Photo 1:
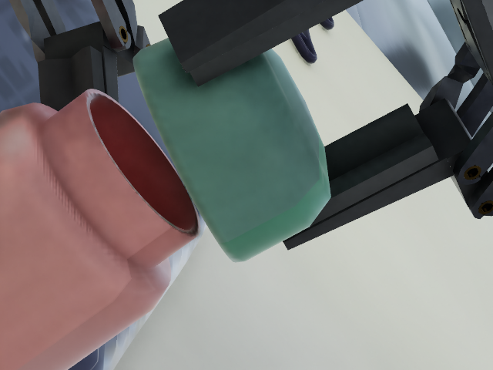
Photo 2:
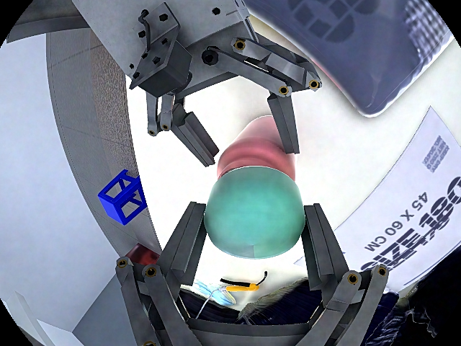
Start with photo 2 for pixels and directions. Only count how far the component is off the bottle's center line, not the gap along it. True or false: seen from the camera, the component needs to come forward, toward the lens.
False
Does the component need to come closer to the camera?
No.
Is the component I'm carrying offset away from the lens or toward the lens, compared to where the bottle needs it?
It's offset toward the lens.
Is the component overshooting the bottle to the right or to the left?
right
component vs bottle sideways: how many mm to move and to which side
9.0 mm, left
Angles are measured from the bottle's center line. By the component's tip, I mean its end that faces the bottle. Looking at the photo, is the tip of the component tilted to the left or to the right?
To the left.
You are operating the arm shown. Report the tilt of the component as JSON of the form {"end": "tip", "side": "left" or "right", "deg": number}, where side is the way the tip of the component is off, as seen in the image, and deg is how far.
{"end": "tip", "side": "left", "deg": 13}
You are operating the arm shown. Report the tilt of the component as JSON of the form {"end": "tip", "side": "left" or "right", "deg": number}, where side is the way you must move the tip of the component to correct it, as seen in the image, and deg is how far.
{"end": "tip", "side": "right", "deg": 13}
